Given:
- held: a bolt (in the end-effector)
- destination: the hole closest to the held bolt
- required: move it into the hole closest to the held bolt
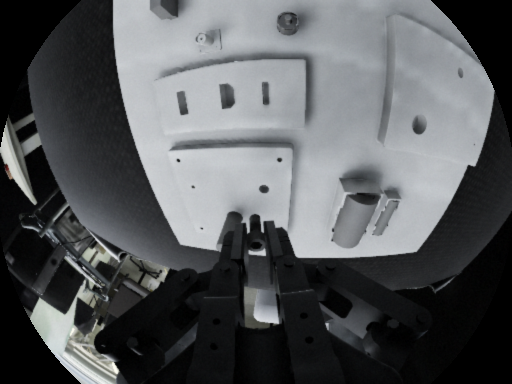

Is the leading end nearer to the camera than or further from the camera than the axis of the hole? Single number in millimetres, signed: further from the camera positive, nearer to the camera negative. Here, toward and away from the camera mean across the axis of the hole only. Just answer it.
5
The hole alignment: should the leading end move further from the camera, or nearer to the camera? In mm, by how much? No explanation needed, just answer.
5 mm nearer
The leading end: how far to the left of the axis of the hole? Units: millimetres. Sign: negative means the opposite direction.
3
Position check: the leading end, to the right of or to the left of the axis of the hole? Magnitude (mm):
3 mm left
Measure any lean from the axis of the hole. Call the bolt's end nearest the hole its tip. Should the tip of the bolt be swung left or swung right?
It should be swung right.
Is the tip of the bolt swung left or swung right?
It's swung left.
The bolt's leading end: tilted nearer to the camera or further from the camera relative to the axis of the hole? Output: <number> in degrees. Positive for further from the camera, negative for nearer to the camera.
8
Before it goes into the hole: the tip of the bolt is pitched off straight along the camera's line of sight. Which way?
Away from the lens
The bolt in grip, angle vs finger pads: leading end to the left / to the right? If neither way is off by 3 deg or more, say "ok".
ok
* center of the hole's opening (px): (264, 189)
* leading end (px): (254, 217)
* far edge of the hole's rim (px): (263, 193)
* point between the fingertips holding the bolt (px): (255, 239)
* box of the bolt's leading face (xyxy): [249, 213, 260, 222]
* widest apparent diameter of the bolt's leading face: 11 px
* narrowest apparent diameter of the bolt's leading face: 8 px
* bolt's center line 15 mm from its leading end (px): (255, 231)
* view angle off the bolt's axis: 39 deg
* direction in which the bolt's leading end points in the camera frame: [-0.04, -0.51, 0.86]
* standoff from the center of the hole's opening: 31 mm
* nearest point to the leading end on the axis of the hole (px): (259, 214)
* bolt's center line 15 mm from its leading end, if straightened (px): (251, 233)
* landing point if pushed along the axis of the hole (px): (260, 193)
